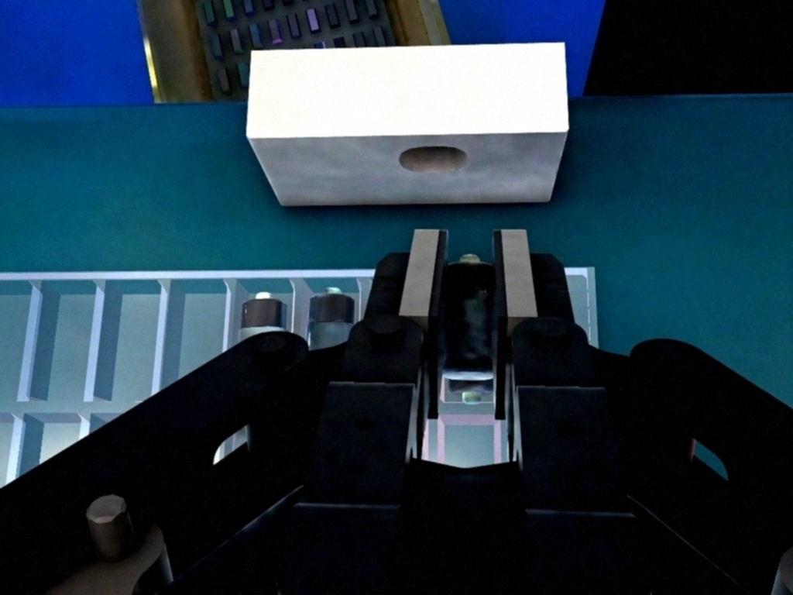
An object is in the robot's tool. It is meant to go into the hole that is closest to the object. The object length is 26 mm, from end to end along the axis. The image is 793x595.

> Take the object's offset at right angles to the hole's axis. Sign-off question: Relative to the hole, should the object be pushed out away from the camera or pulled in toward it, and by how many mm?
Out away from the camera, 4.2 mm
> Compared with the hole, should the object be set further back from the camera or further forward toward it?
Further back
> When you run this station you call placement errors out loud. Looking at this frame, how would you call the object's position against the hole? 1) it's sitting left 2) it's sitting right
2
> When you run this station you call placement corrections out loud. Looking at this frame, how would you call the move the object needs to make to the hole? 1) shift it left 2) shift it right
1
